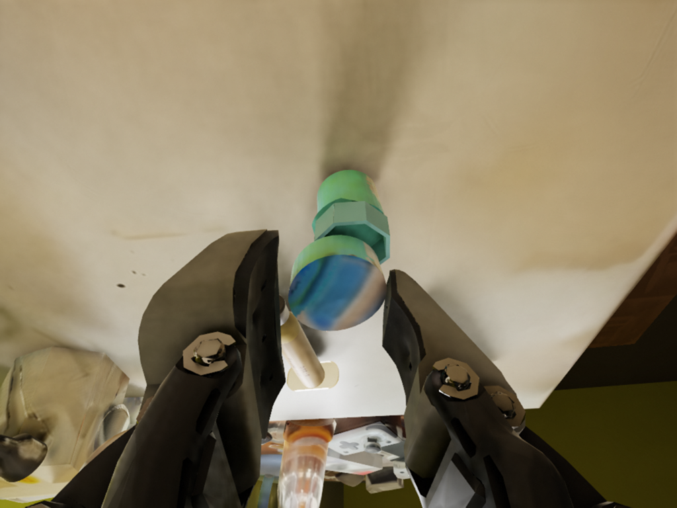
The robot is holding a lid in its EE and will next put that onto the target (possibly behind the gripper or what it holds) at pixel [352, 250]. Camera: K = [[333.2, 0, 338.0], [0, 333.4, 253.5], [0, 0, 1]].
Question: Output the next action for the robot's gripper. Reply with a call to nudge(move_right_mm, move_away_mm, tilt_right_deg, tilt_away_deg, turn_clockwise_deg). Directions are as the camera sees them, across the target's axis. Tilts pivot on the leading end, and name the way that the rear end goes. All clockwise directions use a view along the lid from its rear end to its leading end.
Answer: nudge(6.3, -5.8, -1, 16, 0)
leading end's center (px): [335, 274]
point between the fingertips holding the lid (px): [335, 275]
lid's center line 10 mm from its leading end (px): [335, 291]
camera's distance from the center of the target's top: 11.8 cm
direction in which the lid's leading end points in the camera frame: [-0.01, -0.52, 0.86]
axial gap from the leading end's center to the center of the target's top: 6.1 mm
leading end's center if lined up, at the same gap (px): [353, 263]
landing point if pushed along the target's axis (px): [335, 261]
